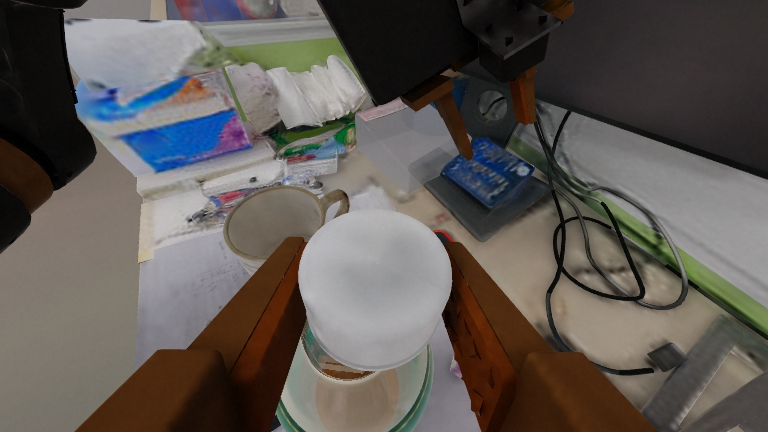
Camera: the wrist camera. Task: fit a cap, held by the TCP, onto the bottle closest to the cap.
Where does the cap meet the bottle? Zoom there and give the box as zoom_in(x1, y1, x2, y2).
zoom_in(240, 150, 490, 400)
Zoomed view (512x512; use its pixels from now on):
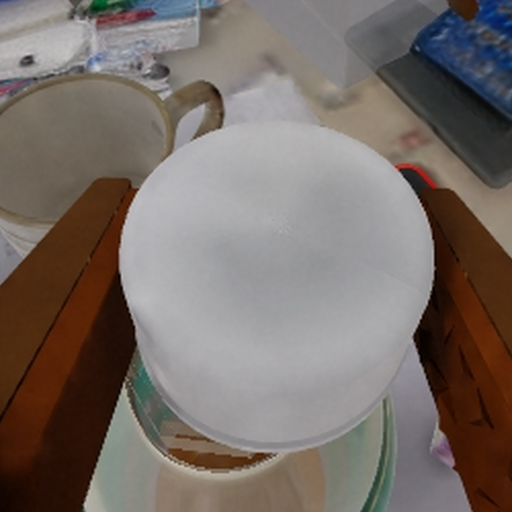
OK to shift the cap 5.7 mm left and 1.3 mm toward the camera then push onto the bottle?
No. Tilt the cap's rear end 4° toward the camera, pivoting on its lower end. Then make that move, and push it straight on.
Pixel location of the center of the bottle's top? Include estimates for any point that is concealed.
(225, 328)
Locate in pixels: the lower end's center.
(274, 302)
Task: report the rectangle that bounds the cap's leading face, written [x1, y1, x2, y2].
[137, 196, 407, 454]
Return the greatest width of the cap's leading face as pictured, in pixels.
270
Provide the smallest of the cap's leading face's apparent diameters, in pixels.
258
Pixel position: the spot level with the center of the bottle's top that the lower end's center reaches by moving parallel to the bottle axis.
(273, 316)
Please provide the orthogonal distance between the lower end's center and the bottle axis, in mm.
5.9
